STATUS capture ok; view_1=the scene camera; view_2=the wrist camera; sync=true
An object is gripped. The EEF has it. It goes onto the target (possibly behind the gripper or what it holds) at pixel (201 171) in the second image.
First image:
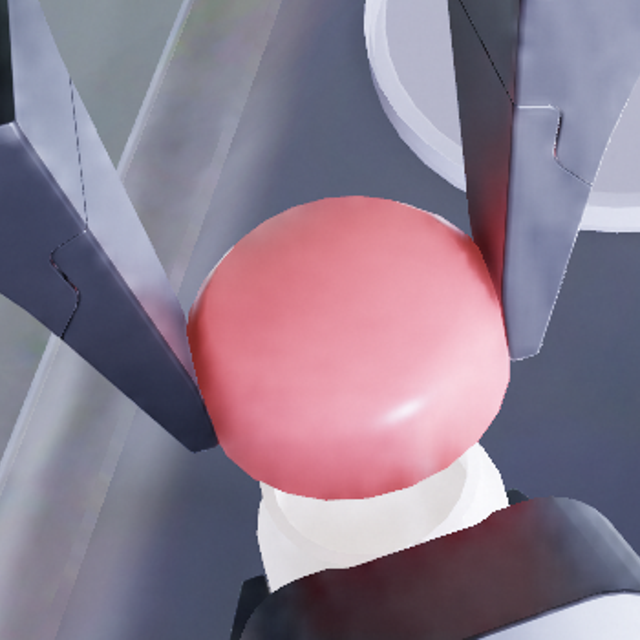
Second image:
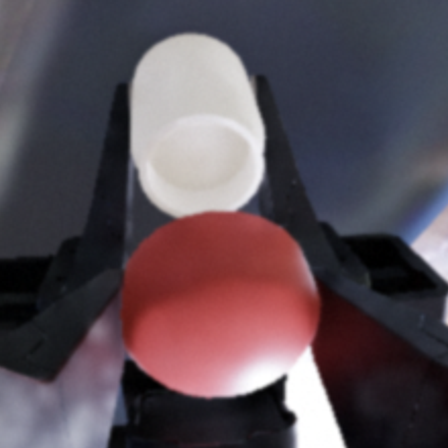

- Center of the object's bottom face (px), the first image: [355, 372]
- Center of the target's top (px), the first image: [369, 467]
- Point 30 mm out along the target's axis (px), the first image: [343, 357]
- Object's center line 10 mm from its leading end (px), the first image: [343, 325]
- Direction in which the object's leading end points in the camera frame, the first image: [0.18, 0.69, 0.71]
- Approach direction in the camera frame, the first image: [0.15, 0.62, 0.77]
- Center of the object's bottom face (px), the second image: [216, 290]
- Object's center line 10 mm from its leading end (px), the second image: [220, 321]
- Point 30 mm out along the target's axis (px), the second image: [211, 244]
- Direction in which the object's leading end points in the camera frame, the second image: [-0.06, -0.57, 0.82]
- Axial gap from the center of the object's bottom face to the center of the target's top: 37 mm
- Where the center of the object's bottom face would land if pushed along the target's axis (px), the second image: [203, 194]
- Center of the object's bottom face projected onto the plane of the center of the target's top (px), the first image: [387, 508]
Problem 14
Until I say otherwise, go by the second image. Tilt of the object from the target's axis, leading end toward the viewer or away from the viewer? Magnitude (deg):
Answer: Away, 6 degrees
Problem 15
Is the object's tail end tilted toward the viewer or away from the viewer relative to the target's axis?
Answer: Toward
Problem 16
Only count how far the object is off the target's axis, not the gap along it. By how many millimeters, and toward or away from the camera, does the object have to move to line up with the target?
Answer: 8 mm toward the camera.
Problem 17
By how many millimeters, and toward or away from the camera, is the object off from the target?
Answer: 8 mm away from the camera.
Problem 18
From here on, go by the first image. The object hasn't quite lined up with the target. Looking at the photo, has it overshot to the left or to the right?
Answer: It has overshot to the right.
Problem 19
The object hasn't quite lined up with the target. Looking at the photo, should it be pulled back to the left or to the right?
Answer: It should be pulled back to the left.
